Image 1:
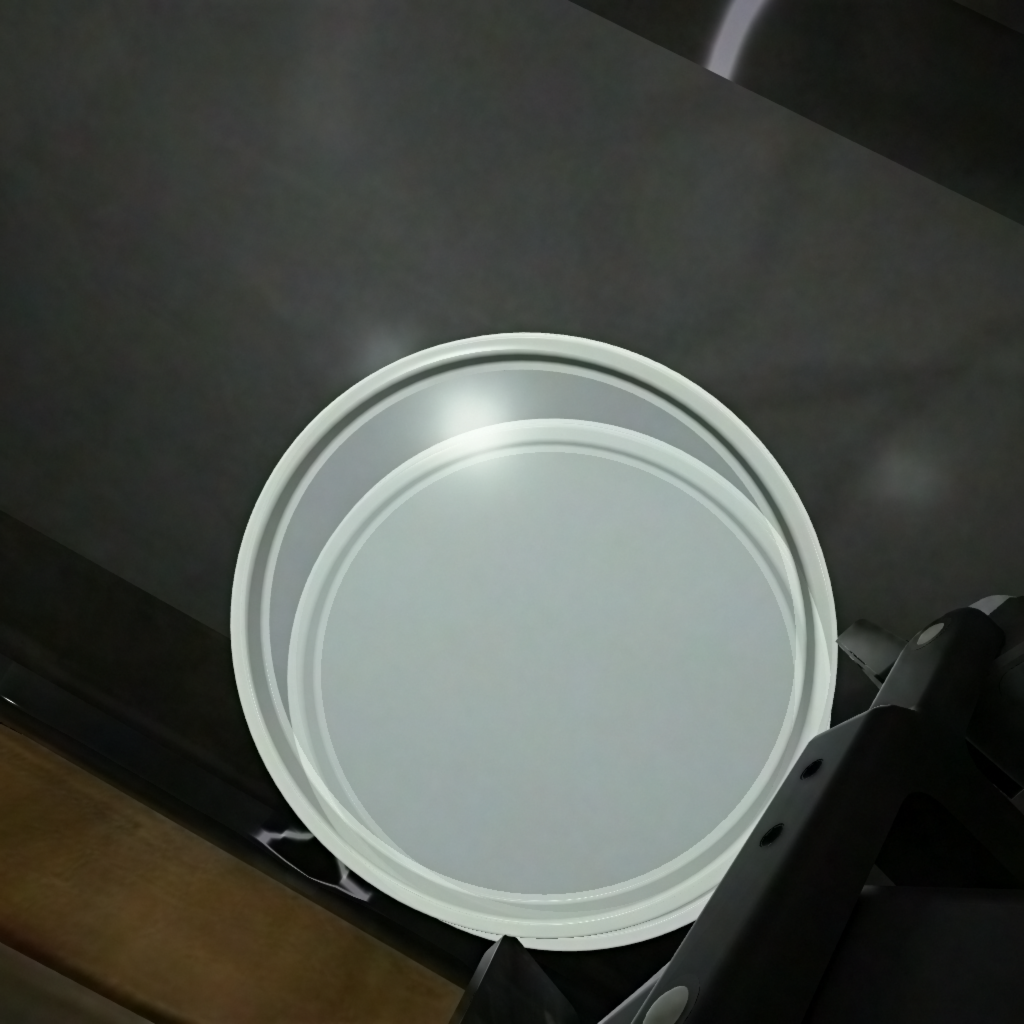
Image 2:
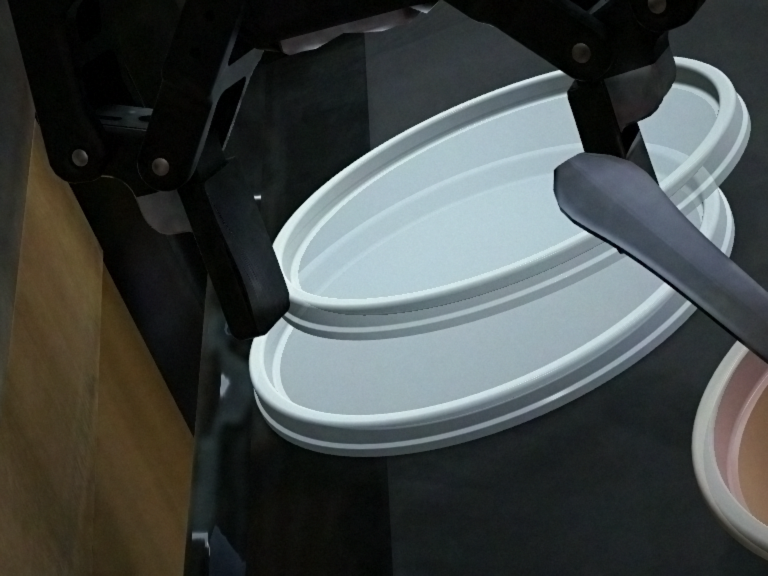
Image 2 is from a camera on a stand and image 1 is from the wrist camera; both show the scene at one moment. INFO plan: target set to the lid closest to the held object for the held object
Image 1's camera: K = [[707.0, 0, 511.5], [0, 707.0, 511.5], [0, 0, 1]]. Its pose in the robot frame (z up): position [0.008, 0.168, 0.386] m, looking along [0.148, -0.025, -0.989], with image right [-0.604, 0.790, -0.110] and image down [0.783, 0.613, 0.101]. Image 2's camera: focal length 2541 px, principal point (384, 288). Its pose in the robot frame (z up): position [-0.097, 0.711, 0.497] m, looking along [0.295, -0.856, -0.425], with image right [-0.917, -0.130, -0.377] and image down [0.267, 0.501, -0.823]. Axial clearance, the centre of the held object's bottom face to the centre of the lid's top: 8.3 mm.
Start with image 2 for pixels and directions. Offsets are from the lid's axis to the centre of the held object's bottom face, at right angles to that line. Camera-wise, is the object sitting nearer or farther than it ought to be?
farther
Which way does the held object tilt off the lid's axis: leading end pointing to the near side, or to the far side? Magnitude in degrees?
Near side, 4 degrees
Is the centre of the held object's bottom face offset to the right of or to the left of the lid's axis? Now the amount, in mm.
Right, 13.0 mm
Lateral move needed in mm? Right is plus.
-13.0 mm
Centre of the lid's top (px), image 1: (547, 698)
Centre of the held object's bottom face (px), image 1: (518, 635)
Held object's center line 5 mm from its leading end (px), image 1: (514, 641)
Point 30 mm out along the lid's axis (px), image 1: (537, 760)
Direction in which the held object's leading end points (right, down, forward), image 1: [0.17, -0.07, 0.98]
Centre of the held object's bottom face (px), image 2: (508, 203)
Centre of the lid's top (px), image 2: (478, 272)
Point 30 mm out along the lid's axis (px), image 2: (431, 165)
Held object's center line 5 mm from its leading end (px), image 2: (500, 185)
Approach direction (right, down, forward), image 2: [0.38, 0.82, 0.42]
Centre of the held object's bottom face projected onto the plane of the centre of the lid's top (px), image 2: (520, 232)
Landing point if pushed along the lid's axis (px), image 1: (522, 624)
